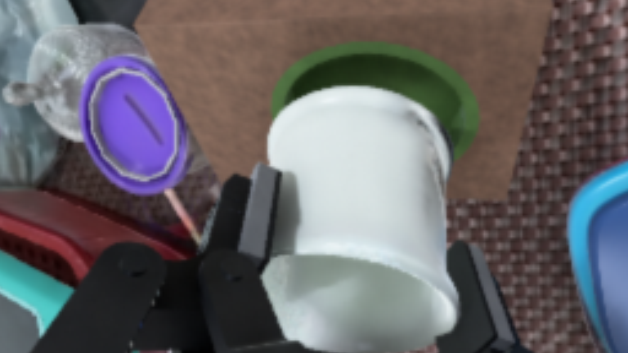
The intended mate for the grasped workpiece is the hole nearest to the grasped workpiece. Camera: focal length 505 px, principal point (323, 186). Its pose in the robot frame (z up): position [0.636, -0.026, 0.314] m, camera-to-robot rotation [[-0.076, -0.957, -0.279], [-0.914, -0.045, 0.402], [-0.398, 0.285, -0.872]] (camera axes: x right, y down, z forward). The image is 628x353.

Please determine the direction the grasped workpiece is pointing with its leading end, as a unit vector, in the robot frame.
[0.56, 0.15, -0.81]
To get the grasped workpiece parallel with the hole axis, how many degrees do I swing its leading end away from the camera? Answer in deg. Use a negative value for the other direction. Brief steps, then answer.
If it were straight, the grasped workpiece would be seen about 52° from end-on
It's seen about 48° from end-on
Its back end leans 52 - 48 = 4° closer to the camera, so its leading end points farther from the camera
Answer: -4
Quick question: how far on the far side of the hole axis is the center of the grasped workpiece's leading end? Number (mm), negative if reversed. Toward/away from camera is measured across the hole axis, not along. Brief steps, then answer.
Leading end at (359, 153), hole at (372, 123)
Gap along the axis ≈ 15.1 mm
Pushed straight in, it lands at (363, 121)
Its miss has a component of 0.8 px closer to the camera
Scale that way ≈ 1.79 px/mm
Offset = 0.8 / 1.79 = 0.4 mm
Answer: -0.4
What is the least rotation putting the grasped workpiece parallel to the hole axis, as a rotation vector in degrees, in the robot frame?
[-1, -4, -1]
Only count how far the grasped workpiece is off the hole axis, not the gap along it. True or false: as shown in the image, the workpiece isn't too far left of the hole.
False
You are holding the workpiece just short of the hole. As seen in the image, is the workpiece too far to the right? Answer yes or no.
No
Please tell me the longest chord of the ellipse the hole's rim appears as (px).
183
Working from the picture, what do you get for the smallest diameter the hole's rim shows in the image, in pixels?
121
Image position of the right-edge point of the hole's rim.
(463, 134)
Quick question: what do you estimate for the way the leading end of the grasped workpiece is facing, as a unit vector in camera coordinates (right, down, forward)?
[0.14, -0.78, 0.61]
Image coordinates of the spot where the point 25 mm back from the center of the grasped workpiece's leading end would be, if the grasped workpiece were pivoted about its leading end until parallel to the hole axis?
(351, 212)
